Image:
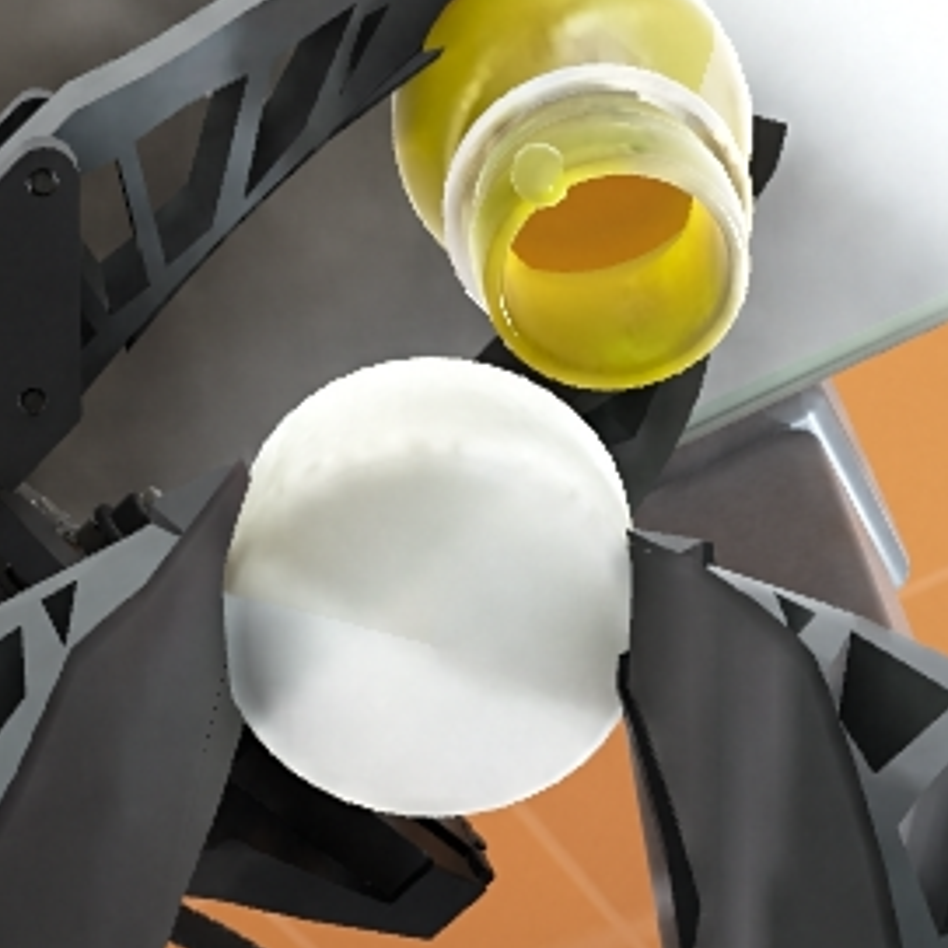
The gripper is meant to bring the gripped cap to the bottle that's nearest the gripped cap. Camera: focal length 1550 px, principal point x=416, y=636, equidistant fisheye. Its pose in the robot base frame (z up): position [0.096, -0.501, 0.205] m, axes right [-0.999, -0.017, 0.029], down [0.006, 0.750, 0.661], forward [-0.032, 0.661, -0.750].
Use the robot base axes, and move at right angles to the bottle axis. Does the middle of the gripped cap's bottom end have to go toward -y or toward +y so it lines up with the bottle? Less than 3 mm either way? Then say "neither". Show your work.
Move to the right ≈ 19.1 mm, along [-0.98, -0.20, 0.00]
Move further from the camera ≈ -3.3 mm, along [-0.20, 0.98, 0.00]
y: 19.1 × -0.2 + -3.3 × 0.98 = -7.1 mm
Answer: -y

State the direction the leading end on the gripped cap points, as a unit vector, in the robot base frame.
[-0.05, 0.21, -0.98]

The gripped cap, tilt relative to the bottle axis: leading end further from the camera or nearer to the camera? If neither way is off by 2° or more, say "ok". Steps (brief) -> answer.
If it were straight, the gripped cap would be seen about 38° from end-on
It's seen about 26° from end-on
Its rear end leans 38 - 26 = 12° nearer to the camera, so its leading end points further from the camera
Answer: further

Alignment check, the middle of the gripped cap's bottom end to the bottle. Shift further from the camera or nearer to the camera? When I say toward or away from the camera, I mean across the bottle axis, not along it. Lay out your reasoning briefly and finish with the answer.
Leading end at x=433, y=543, bottle at x=612, y=275
Gap along the axis ≈ 32.5 mm
Pushed straight on, it lands at x=421, y=336
Its miss has a component of 30.2 px further from the camera
Scale that way ≈ 9.04 px/mm
Offset = 30.2 / 9.04 = 3.3 mm
Answer: nearer

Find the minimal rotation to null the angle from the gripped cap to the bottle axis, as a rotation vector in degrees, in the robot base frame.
[-12, -3, 0]

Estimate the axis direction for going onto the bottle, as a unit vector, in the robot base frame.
[0.00, 0.00, -1.00]

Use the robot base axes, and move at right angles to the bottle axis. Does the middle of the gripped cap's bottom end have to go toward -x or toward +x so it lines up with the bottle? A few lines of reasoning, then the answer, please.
Move to the right ≈ 19.1 mm, along [-0.98, -0.20, 0.00]
Move further from the camera ≈ -3.3 mm, along [-0.20, 0.98, 0.00]
x: 19.1 × -0.98 + -3.3 × -0.2 = -18.1 mm
Answer: -x
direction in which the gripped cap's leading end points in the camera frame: [0.02, -0.48, 0.87]
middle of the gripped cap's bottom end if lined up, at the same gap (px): x=667, y=472
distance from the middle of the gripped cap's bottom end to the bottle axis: 19.4 mm
